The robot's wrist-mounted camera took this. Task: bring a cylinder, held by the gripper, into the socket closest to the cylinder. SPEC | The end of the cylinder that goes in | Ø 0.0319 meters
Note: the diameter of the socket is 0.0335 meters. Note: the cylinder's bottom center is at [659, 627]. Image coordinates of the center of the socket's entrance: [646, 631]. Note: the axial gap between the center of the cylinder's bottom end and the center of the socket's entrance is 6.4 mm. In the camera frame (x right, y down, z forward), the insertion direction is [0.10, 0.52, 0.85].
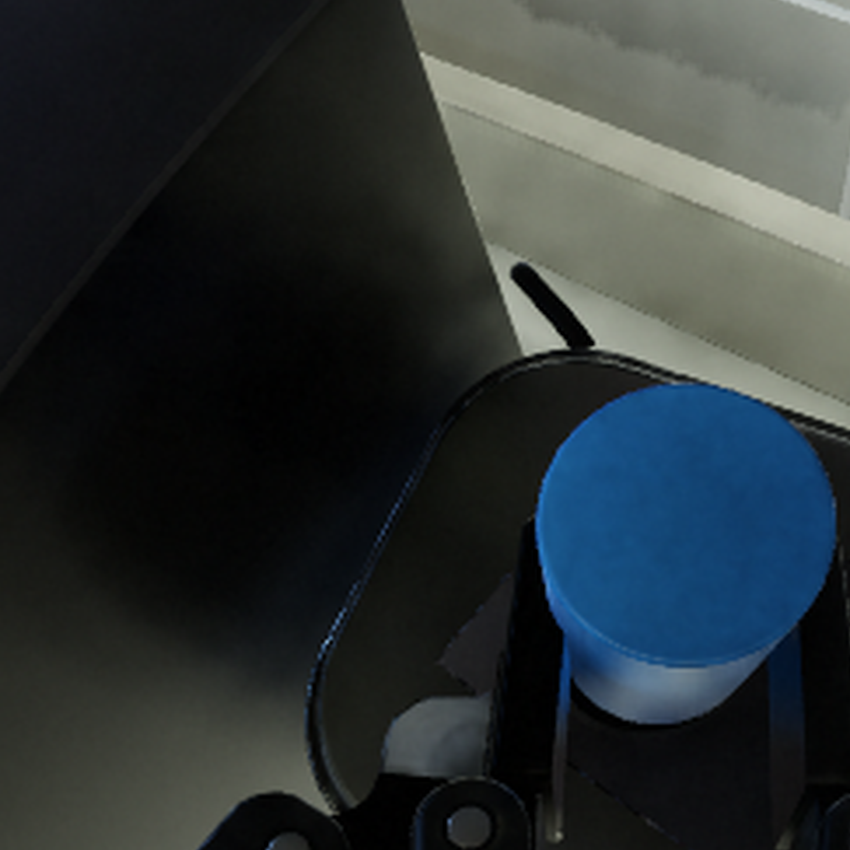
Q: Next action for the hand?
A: Tilt the cylinder's tail end 5° left, pivoting on its bottom. Move the cylinder 2.3 mm left and 0.6 mm up in the image. Then slide it straight in.
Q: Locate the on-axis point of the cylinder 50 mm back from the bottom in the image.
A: [681, 549]
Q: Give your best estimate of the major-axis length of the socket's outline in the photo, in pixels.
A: 205 px
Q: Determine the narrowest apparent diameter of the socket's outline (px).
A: 193 px
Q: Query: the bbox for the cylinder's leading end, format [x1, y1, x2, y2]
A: [559, 532, 758, 724]
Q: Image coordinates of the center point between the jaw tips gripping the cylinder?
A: [668, 568]
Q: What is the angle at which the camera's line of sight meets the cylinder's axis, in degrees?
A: 10°
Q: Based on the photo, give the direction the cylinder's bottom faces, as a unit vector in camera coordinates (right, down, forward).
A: [0.01, 0.51, 0.86]
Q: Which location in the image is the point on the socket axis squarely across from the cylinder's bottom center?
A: [644, 624]
